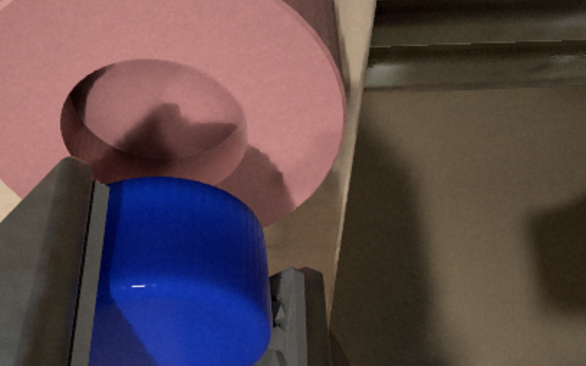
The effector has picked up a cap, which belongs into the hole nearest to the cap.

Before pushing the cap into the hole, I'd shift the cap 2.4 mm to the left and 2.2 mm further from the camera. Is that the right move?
Not yet. Swing the cap's back end 4° to the left, pivoting on its leading end. Then make that move, and push it straight in.
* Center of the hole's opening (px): (154,136)
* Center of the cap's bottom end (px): (159,248)
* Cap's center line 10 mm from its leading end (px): (159,305)
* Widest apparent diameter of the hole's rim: 189 px
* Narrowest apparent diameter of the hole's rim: 137 px
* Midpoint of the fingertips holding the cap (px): (157,260)
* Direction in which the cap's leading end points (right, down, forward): [-0.03, -0.83, 0.55]
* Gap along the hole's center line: 25.4 mm
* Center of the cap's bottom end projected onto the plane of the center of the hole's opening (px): (169,128)
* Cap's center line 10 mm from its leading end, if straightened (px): (154,305)
